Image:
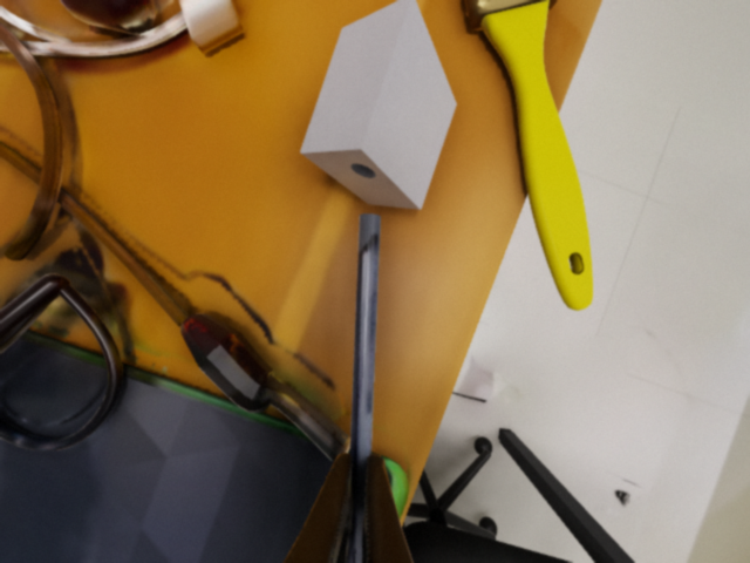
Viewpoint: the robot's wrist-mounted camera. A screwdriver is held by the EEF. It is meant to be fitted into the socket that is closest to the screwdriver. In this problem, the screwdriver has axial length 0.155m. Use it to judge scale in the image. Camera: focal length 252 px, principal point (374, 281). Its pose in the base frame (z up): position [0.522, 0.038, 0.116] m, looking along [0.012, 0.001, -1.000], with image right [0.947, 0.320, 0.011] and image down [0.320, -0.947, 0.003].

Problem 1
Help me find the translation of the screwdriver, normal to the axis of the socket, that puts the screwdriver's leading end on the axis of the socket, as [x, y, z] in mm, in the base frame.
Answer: [-6.7, 0.0, 0.1]
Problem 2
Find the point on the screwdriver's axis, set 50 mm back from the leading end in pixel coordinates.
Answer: (364, 369)
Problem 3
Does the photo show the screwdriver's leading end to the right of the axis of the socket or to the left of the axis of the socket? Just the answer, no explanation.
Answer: right
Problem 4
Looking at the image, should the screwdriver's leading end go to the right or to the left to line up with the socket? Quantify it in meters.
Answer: left, 0.007 m
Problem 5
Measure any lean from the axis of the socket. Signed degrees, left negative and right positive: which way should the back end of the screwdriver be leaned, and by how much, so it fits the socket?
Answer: -16°
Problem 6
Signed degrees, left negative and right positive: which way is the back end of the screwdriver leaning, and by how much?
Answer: +16°
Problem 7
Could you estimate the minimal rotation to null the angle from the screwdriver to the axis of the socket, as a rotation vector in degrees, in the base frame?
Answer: [-1, 0, -16]
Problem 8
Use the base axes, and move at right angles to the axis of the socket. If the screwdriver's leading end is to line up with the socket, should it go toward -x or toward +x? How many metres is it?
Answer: -x, 0.007 m
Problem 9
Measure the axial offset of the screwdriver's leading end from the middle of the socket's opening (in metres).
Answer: 0.013 m
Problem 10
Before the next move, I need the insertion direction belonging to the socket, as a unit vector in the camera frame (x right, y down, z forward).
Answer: [0.32, -0.95, 0.00]
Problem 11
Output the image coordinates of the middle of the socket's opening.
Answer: (363, 171)
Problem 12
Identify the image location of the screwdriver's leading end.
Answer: (370, 216)
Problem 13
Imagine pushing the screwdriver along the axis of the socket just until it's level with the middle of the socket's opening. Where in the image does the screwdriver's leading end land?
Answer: (382, 178)
